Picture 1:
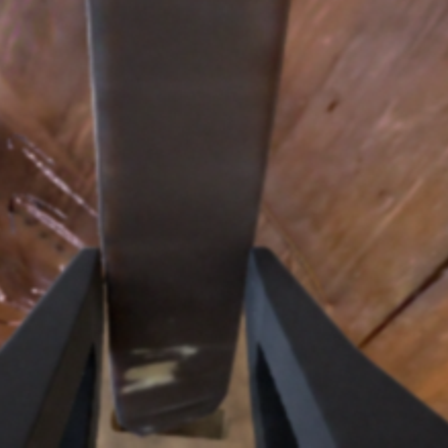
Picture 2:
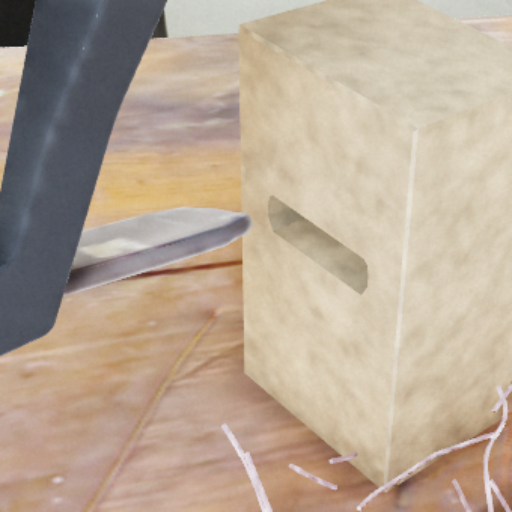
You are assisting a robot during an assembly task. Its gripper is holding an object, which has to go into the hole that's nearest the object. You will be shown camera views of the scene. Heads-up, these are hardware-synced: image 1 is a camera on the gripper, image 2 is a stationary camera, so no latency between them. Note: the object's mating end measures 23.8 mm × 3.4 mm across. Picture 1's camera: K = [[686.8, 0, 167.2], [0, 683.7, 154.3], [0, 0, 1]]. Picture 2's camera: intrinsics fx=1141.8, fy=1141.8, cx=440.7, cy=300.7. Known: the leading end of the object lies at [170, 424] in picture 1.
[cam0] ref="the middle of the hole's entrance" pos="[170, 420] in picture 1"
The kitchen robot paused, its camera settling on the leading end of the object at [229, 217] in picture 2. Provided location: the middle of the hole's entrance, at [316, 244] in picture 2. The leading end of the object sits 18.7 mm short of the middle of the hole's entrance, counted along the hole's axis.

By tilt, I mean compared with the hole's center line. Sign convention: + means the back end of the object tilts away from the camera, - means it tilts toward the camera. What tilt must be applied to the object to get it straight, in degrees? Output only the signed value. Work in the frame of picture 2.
+4
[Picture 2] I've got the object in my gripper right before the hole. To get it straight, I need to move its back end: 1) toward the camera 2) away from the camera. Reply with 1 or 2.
2
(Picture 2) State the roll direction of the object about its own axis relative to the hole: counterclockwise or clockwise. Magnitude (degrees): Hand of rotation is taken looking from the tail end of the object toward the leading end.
21° counterclockwise
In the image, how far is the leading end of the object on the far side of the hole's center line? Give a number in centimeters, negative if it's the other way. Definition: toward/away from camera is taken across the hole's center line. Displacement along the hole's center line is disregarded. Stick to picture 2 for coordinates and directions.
-0.81
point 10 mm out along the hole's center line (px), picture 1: [171, 394]
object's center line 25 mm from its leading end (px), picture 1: [172, 358]
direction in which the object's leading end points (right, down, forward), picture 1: [-0.01, 0.74, 0.67]
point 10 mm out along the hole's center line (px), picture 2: [272, 263]
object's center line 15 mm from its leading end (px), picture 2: [150, 240]
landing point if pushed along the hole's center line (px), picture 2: [316, 183]
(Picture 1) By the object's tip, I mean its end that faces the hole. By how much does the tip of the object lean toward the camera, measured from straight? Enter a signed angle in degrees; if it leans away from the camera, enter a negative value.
-6°
